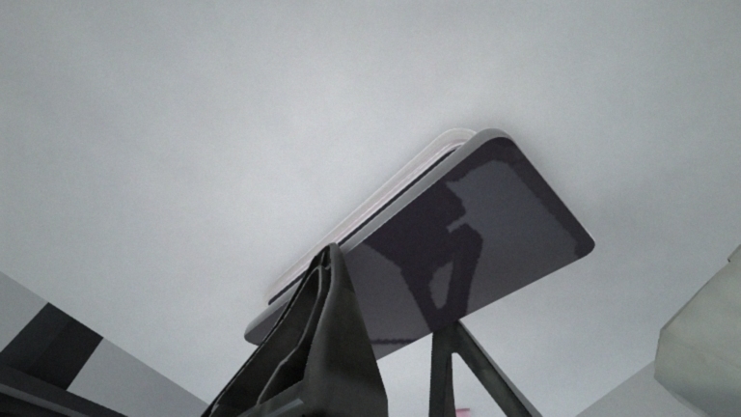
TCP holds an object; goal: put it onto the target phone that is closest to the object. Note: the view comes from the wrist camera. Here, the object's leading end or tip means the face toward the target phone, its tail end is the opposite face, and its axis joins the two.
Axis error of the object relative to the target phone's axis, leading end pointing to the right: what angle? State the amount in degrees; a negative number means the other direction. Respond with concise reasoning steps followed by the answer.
Leading end at [390, 286]
10 mm back along its center line: [391, 303]
If it were straight, that would be at [391, 304]
The difference has a component of 0.5 px to the left
At about 2.08 px/mm, that's 0.5 / 2.08 = 0.2 mm
Its tail end leans asin(0.2 / 10) = 1° that way, so its leading end points to the right
=> +1
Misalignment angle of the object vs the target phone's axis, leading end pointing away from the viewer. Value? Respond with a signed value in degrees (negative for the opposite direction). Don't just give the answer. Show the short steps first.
If it were straight, the object would be seen about 56° from end-on
It's seen about 53° from end-on
Its tail end leans 56 - 53 = 3° toward the viewer, so its leading end points away from the viewer
=> +3
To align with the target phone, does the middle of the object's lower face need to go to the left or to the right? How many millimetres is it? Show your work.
Leading end at [390, 286], target phone at [390, 272]
Gap along the axis ≈ 8.5 mm
Pushed straight on, it lands at [388, 272]
Its miss has a component of 1.3 px to the left
Scale that way ≈ 1.88 px/mm
Offset = 1.3 / 1.88 = 0.7 mm
=> right, 0.7 mm
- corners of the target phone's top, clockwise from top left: [259, 306], [466, 133], [555, 229], [352, 341]
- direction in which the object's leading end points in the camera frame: [0.00, -0.60, 0.80]
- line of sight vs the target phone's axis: 54 degrees
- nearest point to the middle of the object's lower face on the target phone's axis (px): [391, 286]
